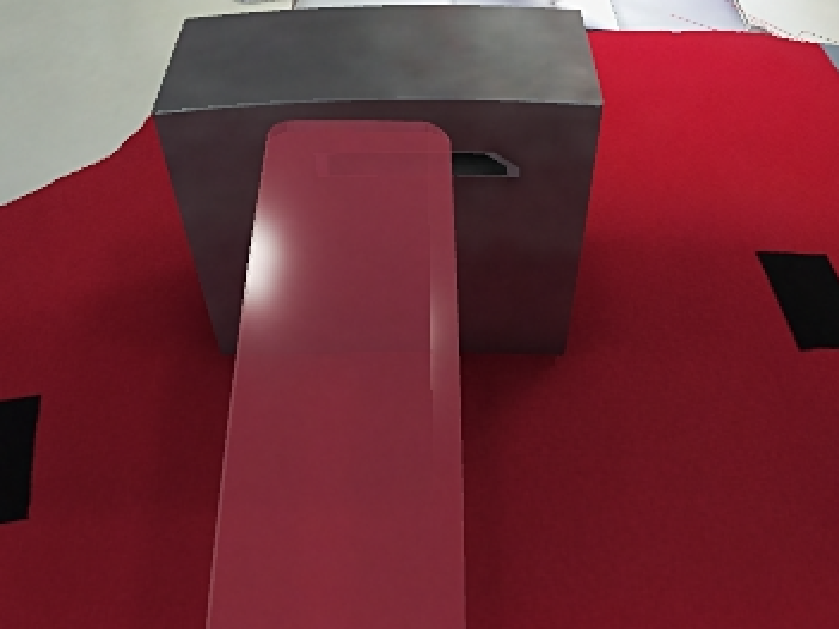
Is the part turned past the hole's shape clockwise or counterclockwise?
clockwise

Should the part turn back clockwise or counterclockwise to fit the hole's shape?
counterclockwise

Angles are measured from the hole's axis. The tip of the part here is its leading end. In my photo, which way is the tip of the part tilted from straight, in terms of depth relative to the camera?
Toward the camera

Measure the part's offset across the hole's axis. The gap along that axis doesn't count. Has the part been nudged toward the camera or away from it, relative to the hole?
Toward it

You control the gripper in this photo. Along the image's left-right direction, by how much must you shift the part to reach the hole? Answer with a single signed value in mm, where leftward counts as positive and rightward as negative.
-11.9 mm

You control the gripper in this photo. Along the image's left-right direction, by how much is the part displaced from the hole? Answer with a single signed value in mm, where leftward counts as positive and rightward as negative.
+11.9 mm
